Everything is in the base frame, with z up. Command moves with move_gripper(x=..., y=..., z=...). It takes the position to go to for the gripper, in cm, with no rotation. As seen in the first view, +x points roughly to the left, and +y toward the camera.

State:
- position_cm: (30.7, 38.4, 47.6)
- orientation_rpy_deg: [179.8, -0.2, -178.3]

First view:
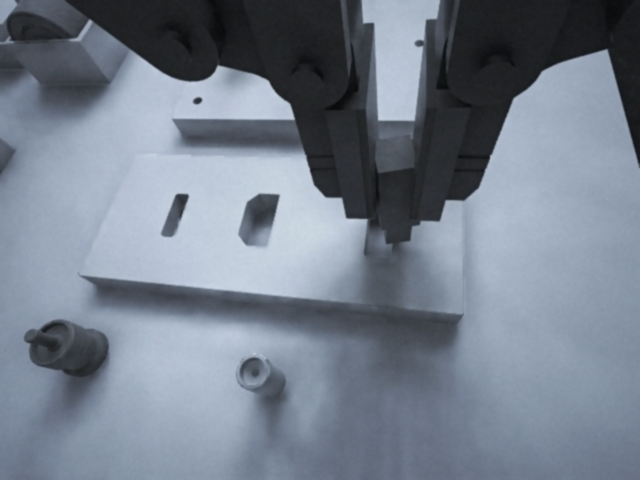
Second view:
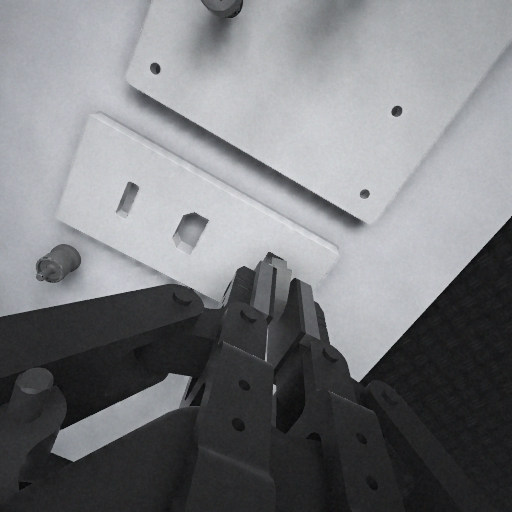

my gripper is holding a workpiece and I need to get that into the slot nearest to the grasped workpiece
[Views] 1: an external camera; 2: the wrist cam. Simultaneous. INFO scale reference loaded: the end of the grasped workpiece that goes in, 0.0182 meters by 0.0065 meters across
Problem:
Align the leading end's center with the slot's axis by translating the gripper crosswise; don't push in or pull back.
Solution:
move_gripper(x=31.0, y=38.6, z=47.6)

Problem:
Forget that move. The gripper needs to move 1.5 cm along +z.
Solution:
move_gripper(x=30.7, y=38.4, z=49.1)
